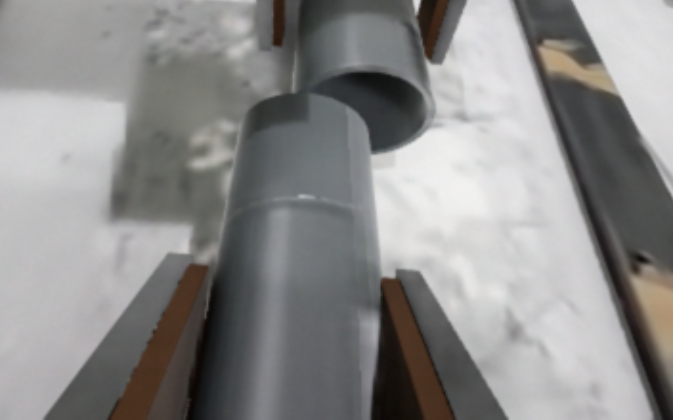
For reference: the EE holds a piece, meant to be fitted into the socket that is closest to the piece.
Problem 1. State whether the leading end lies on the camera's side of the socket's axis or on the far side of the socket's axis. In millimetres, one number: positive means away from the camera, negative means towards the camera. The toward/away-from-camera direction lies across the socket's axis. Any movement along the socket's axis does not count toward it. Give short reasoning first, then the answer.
Leading end at (303, 137), socket at (362, 113)
Gap along the axis ≈ 9.9 mm
Pushed straight in, it lands at (306, 100)
Its miss has a component of 13.3 px towards the camera
Scale that way ≈ 2.77 px/mm
Offset = 13.3 / 2.77 = 4.8 mm
=> -4.8
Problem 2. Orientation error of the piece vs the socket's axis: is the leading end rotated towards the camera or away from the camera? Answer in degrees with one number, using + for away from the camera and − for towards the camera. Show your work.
Leading end at (303, 137)
30 mm back along its center line: (292, 291)
If it were straight, that would be at (294, 295)
The difference has a component of 4.1 px towards the camera
At about 2.24 px/mm, that's 4.1 / 2.24 = 1.8 mm
Its tail end leans asin(1.8 / 30) = 3° that way, so its leading end points away from the camera
=> +3
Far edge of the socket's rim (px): (359, 149)
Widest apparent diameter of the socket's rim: 129 px
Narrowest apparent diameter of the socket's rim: 79 px
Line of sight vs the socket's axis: 52°
